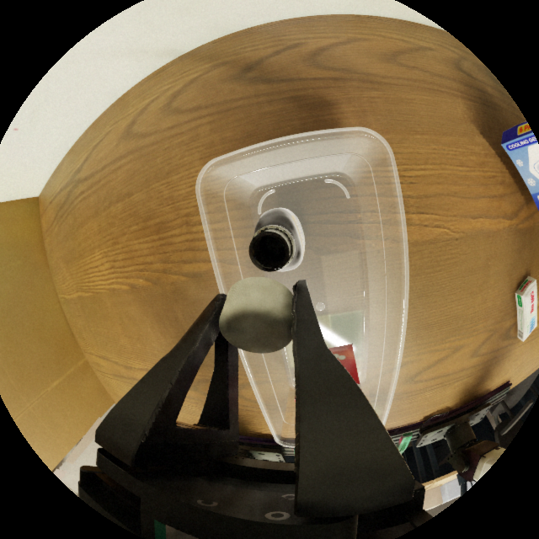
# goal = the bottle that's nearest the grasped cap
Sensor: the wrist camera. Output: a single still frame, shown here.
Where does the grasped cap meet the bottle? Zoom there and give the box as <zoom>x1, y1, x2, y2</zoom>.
<zoom>170, 190, 330, 350</zoom>
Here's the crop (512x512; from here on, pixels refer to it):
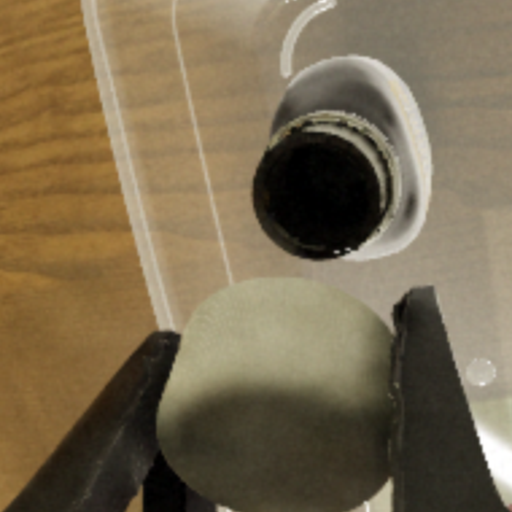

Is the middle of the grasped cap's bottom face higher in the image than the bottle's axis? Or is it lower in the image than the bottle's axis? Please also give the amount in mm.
Lower, 14.9 mm

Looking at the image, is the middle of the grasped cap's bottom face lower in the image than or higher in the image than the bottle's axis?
Lower

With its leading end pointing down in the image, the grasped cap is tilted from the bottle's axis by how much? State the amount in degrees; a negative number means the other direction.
-17

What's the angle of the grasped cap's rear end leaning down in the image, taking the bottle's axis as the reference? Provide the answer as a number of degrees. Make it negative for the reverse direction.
+17

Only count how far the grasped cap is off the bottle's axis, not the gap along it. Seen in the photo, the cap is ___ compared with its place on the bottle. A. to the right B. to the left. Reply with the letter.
A

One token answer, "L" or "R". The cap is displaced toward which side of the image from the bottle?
R
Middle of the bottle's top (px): [314, 197]
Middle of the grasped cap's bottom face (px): [290, 366]
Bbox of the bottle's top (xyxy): [250, 131, 381, 261]
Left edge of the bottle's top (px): [250, 195]
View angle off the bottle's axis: 16°
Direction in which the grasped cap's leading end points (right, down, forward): [0.09, -0.55, 0.83]
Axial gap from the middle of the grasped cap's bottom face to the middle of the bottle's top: 38.6 mm
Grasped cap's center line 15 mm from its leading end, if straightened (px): [259, 422]
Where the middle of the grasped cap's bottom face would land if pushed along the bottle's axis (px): [338, 276]
